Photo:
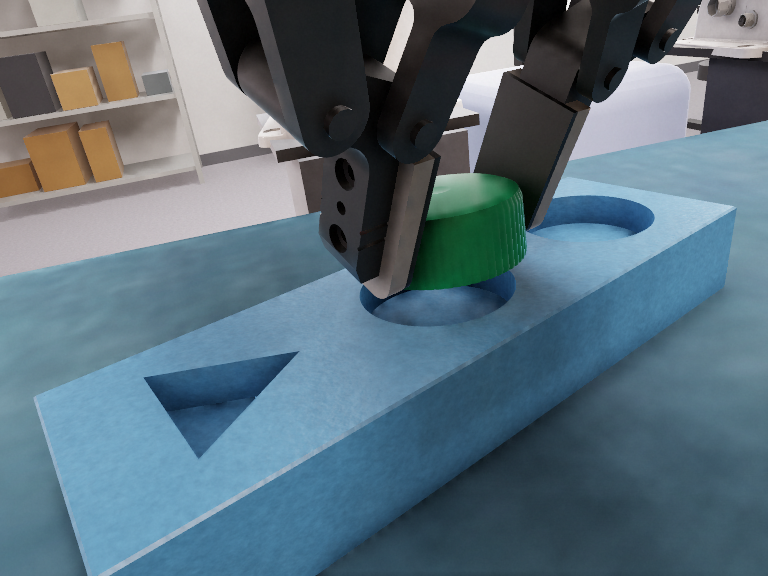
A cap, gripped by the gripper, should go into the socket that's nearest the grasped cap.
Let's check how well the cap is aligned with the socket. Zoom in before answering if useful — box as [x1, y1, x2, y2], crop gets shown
[250, 130, 600, 480]
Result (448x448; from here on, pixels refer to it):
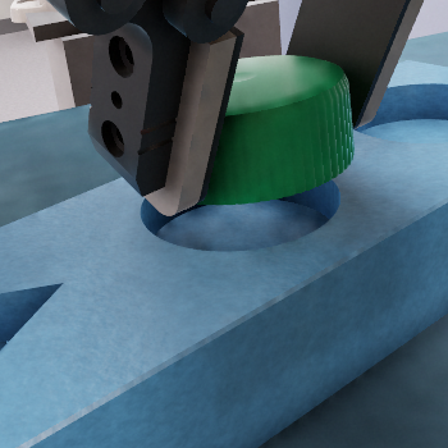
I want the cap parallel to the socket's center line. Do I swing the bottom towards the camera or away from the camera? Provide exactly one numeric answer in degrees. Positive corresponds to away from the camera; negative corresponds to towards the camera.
3
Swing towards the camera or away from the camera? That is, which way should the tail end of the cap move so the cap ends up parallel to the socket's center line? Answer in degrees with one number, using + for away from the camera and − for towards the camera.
-3
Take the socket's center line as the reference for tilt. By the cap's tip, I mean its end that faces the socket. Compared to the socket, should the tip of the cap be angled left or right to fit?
Left.
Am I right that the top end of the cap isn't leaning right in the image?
Yes
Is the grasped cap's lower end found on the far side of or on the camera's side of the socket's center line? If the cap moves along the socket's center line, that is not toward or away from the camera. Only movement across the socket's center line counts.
Camera's side
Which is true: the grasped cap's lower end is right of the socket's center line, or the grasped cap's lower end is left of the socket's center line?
Right
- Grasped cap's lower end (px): [249, 162]
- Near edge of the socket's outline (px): [242, 250]
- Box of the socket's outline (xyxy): [140, 159, 340, 251]
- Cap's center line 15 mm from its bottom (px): [239, 91]
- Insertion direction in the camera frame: [0.12, 0.89, 0.45]
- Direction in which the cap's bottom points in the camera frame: [0.16, 0.91, 0.39]
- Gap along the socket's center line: 10 mm
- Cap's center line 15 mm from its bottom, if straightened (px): [243, 92]
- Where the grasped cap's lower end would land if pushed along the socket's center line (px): [252, 205]
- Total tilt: 4 degrees
